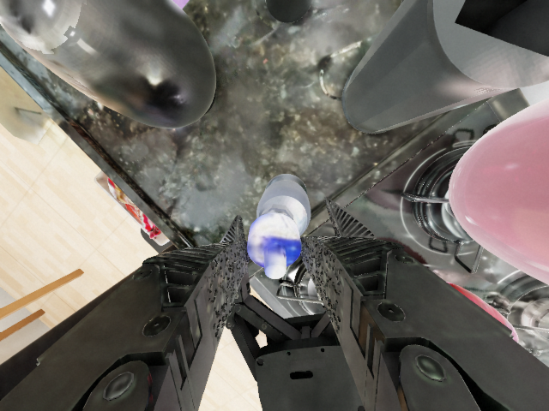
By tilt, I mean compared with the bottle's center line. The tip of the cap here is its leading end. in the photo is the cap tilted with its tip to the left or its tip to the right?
left
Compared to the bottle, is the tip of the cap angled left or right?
Left.
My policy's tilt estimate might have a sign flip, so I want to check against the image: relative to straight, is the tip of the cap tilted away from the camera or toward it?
The tip is tilted toward the camera.
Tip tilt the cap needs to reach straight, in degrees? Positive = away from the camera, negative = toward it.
+11°
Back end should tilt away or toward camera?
toward
